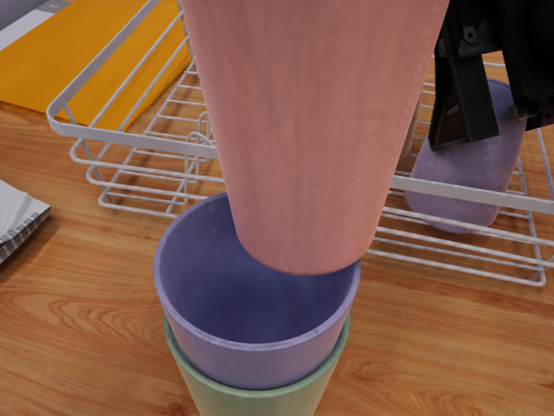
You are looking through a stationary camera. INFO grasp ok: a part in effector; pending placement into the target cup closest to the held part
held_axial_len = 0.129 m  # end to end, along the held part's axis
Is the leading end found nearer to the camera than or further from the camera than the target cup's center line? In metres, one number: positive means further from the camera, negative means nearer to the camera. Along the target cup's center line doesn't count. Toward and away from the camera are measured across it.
0.0169
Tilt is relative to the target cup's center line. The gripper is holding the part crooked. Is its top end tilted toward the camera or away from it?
away
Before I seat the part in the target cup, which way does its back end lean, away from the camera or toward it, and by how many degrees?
Away from the camera, by 3 degrees.
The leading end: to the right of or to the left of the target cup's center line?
right
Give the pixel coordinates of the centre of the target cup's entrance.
[257, 257]
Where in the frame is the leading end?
[305, 225]
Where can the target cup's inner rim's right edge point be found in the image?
[355, 262]
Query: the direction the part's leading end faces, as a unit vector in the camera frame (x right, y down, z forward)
[0.01, 0.75, 0.66]
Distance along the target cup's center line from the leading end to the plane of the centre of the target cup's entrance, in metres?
0.0029 m
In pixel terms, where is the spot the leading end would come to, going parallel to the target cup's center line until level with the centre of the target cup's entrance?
[304, 230]
